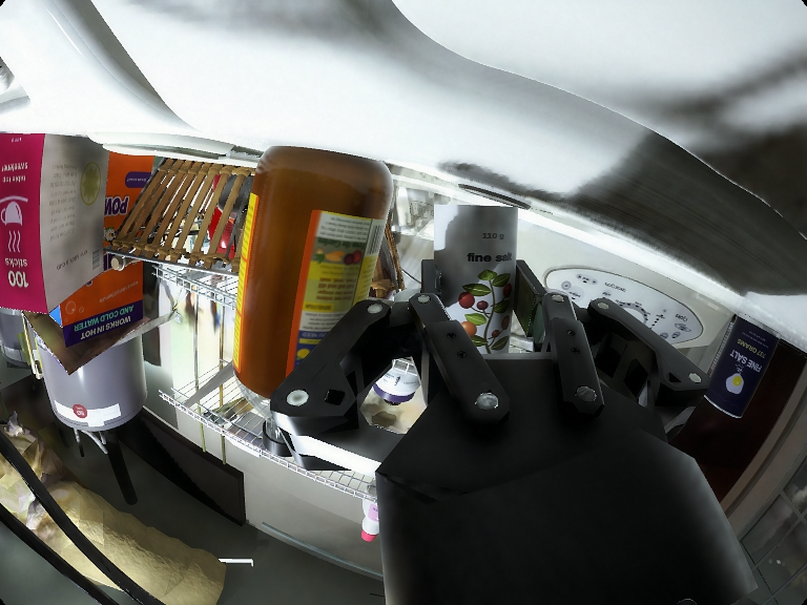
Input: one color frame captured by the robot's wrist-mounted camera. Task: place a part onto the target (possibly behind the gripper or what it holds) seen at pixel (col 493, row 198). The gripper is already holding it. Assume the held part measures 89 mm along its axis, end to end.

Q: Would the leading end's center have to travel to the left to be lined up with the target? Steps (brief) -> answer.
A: Leading end at [476, 205], target at [493, 198]
Gap along the axis ≈ 6.9 mm
Pushed straight on, it lands at [480, 191]
Its miss has a component of 14.9 px to the left
Scale that way ≈ 2.0 px/mm
Offset = 14.9 / 2.0 = 7.4 mm
Answer: no

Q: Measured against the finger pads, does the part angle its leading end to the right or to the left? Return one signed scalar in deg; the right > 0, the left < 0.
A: 0
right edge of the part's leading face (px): [518, 206]
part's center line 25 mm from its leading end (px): [475, 256]
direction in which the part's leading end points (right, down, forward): [-0.01, -0.96, -0.28]
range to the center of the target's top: 18.5 cm
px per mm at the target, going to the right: 1.9
